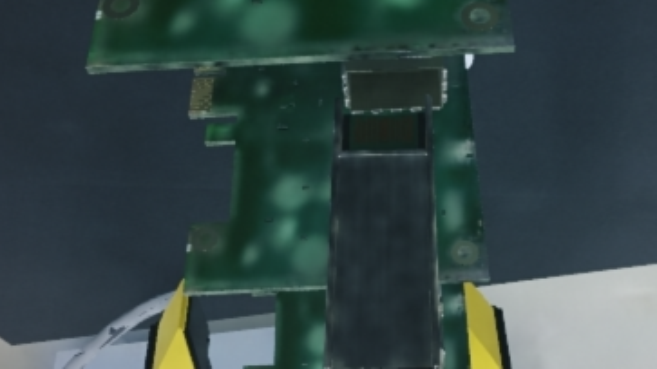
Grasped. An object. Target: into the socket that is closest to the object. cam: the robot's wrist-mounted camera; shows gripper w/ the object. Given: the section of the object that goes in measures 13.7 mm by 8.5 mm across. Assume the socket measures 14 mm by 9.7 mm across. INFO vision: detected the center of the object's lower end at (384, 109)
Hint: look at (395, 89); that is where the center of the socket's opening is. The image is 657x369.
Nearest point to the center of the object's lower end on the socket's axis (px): (397, 127)
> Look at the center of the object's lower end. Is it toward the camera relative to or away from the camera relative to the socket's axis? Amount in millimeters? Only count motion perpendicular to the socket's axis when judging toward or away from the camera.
Toward, 5 mm
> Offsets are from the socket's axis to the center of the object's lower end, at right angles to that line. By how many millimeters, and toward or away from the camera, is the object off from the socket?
5 mm toward the camera.
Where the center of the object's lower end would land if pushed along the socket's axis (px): (382, 71)
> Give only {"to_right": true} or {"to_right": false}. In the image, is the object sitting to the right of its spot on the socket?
{"to_right": false}
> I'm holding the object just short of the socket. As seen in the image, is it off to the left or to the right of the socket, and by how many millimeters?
To the left, 2 mm
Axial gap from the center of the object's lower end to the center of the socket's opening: 7 mm
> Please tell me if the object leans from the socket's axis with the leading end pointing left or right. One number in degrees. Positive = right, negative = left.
2
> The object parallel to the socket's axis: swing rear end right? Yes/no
Yes
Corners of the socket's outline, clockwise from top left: (346, 72), (442, 67), (441, 106), (350, 111)
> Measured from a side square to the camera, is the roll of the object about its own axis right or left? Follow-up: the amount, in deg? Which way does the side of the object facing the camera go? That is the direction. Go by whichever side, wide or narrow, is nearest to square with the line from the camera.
Left, 3°
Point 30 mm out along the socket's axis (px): (404, 272)
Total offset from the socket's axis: 5 mm
